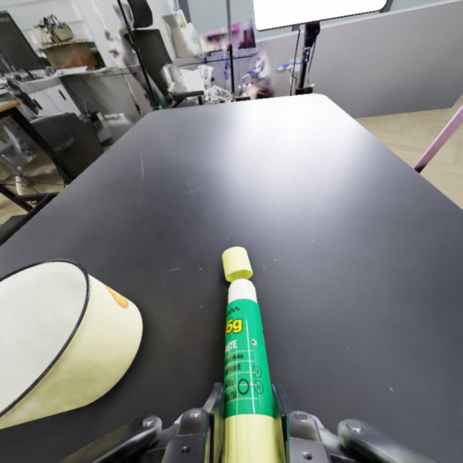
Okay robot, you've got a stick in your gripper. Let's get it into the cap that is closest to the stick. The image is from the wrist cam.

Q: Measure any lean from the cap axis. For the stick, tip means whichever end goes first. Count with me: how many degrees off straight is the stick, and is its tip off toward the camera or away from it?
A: 20 degrees, away from the camera.
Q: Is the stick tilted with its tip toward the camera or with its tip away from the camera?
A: It's tilted 20° with its tip away from the camera.
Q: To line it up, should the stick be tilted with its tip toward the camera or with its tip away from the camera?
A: Tilt it 20° with its tip toward the camera.
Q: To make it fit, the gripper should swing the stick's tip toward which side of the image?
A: Left
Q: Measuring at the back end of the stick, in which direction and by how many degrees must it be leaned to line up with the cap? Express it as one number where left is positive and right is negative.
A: -8°
